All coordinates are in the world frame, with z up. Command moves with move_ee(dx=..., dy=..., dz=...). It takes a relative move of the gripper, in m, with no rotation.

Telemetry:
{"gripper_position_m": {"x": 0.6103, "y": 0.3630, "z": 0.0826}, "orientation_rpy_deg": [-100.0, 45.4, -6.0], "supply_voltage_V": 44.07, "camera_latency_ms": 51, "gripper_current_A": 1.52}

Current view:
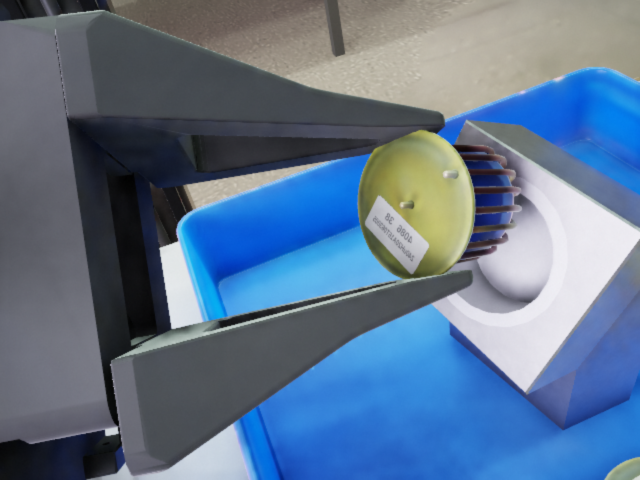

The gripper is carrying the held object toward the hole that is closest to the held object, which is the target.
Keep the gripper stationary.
move_ee(dx=0.0000, dy=0.0000, dz=0.0000)

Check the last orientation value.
[-100.0, 45.4, -6.0]
